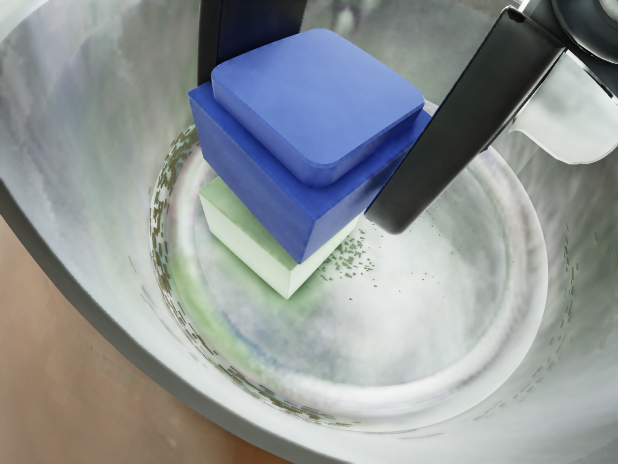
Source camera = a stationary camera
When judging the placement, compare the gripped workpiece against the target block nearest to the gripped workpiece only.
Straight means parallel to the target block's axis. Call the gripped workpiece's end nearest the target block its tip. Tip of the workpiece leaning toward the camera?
No
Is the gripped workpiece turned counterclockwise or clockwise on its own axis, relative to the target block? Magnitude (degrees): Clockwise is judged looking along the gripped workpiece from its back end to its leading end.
clockwise, 6 degrees
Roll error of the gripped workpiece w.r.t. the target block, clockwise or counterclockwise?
clockwise
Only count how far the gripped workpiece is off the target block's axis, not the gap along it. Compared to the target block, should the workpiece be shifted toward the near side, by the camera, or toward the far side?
Toward the far side, 2.4 mm.
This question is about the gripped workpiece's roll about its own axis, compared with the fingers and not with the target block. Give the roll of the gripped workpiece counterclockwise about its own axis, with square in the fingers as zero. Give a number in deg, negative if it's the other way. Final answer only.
-10
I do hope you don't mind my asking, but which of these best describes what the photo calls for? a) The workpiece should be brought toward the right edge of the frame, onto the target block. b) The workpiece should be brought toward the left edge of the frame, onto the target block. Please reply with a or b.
b
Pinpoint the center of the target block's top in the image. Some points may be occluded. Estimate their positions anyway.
[286, 188]
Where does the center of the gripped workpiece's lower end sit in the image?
[304, 165]
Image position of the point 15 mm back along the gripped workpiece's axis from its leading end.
[314, 116]
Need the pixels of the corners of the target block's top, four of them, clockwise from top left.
[196, 189], [283, 131], [372, 189], [290, 271]
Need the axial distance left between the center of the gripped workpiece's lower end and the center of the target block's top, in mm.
11.0 mm
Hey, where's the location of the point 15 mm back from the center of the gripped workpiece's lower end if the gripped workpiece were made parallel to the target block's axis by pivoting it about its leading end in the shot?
[313, 108]
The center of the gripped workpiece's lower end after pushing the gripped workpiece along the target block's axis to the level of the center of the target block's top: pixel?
[299, 197]
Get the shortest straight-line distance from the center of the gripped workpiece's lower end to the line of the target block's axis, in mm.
4.4 mm
